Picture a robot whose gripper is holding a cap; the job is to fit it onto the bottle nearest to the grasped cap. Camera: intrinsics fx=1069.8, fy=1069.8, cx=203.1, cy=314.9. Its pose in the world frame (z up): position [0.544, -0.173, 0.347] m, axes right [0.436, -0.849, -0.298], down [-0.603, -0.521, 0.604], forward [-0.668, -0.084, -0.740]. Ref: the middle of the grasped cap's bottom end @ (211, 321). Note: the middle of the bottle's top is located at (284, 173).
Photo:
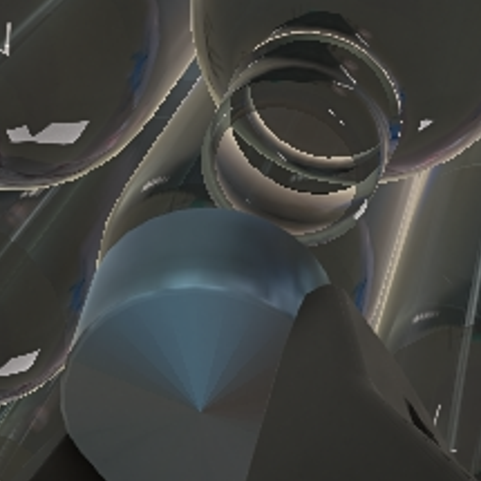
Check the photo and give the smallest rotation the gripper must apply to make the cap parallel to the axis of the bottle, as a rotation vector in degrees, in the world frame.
[-8, -13, 0]
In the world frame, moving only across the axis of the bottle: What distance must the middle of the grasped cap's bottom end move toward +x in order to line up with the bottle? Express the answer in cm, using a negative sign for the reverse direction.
-0.23
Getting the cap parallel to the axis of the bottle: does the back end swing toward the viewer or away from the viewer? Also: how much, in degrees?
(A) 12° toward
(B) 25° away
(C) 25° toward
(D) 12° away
D
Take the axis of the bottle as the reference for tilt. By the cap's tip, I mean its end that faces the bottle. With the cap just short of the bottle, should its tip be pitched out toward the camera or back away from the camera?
Out toward the camera
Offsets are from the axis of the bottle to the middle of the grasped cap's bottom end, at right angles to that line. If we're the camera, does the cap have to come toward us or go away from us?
away from us
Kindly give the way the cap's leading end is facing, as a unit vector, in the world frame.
[-0.23, 0.14, -0.96]
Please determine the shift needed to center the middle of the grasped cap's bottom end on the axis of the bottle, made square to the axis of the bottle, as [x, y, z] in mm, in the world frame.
[-2.3, -0.6, 0.0]
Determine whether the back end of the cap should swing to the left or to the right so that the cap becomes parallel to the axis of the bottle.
Left
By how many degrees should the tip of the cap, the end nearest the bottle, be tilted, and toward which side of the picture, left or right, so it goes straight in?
10° to the right
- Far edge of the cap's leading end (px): (171, 415)
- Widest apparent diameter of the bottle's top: 177 px
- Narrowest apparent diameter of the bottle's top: 149 px
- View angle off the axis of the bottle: 34°
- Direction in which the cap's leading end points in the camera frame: [0.07, -0.51, 0.85]
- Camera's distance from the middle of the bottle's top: 14.9 cm
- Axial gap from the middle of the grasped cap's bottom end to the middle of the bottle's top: 3.63 cm
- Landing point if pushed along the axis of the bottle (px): (289, 160)
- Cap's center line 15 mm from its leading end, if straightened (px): (167, 412)
